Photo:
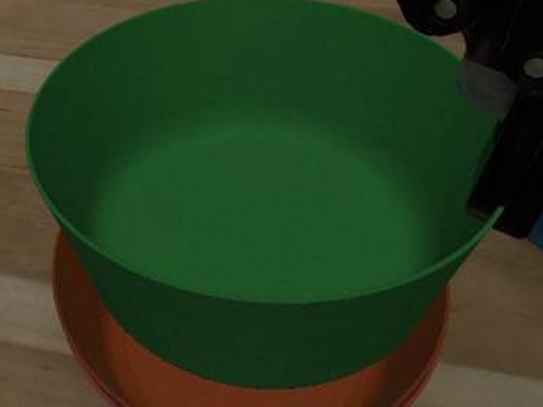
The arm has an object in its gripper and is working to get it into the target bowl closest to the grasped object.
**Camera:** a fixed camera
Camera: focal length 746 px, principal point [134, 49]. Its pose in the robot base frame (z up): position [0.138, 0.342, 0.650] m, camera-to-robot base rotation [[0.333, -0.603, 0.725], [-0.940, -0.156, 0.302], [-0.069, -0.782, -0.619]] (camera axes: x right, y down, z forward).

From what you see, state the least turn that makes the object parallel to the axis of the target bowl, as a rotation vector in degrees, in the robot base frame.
[2, -5, 0]

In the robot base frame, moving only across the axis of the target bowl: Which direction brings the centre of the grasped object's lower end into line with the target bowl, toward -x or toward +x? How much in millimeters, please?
+x, 6.1 mm

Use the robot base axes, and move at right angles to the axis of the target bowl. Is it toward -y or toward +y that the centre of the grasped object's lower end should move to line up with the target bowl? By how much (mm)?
+y, 4.5 mm

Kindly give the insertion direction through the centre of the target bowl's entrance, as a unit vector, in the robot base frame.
[0.00, 0.00, -1.00]

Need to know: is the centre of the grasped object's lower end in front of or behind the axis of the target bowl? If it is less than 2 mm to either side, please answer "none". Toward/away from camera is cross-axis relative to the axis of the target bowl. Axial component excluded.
In front

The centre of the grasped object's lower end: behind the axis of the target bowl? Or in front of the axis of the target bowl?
In front

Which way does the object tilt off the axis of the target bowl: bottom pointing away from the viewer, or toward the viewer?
Toward
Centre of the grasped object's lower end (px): [255, 239]
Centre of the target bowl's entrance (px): [244, 251]
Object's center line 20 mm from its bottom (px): [257, 188]
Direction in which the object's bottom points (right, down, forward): [0.07, 0.84, 0.54]
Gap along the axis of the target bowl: 15.4 mm
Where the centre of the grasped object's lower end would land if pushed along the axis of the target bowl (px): [254, 271]
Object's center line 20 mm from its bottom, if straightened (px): [258, 194]
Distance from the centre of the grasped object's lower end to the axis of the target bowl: 7.6 mm
